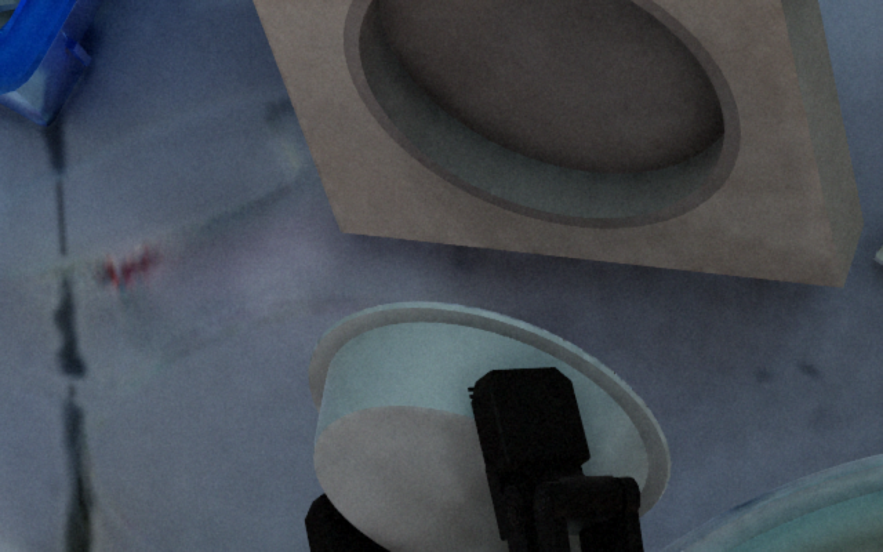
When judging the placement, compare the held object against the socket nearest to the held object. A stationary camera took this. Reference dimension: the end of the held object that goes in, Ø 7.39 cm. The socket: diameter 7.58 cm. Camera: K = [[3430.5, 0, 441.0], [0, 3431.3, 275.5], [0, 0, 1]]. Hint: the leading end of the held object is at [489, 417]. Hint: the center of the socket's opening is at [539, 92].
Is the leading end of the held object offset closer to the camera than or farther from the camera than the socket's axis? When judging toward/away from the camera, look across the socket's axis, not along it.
Farther
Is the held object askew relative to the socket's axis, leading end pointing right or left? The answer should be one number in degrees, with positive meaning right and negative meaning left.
-1
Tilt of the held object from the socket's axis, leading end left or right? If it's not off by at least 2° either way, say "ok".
ok
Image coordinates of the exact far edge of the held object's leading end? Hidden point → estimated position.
[452, 506]
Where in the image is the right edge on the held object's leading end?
[666, 485]
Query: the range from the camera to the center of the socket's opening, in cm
68.2 cm
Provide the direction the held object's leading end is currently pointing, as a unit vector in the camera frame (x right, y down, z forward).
[0.30, -0.77, 0.56]
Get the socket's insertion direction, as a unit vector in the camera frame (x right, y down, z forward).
[0.32, -0.76, 0.57]
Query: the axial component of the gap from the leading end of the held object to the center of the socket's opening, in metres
0.0581 m
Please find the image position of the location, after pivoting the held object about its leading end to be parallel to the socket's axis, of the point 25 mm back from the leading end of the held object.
[449, 519]
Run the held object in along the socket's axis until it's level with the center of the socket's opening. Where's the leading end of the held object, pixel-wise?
[577, 194]
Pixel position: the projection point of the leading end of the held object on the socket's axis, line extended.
[447, 317]
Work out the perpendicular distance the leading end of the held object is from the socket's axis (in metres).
0.0307 m
